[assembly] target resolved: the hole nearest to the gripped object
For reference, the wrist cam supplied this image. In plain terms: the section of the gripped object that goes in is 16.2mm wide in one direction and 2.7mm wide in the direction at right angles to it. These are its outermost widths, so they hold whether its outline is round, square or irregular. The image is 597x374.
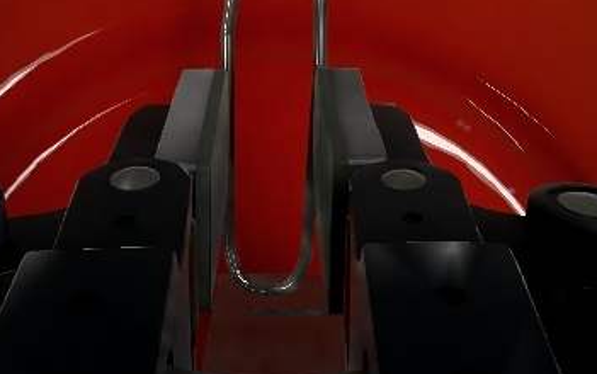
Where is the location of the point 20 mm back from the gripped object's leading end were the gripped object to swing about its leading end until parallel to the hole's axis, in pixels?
(267,178)

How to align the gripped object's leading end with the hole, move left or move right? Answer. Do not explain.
right

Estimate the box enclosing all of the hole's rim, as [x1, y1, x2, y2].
[249, 308, 343, 315]

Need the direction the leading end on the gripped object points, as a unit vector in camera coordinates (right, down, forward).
[-0.03, 0.96, 0.26]

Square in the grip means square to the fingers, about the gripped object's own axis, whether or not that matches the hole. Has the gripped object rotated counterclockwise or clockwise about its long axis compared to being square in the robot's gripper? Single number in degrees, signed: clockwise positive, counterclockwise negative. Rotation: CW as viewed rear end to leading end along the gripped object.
15

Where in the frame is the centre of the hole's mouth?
(296,312)

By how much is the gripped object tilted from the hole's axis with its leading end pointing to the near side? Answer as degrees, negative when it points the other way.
-10

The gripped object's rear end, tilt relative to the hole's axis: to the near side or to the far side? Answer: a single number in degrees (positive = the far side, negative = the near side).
-10

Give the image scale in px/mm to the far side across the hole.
1.6

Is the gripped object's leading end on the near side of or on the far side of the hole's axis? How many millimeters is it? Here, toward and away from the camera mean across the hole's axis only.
8 mm to the near side

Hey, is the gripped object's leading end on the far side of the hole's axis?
no

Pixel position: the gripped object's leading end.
(265,294)

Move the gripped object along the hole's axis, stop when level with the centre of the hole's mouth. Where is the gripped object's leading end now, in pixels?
(264,324)

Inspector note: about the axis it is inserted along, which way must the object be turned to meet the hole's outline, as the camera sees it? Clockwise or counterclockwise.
counterclockwise

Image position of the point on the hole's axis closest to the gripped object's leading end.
(297,283)
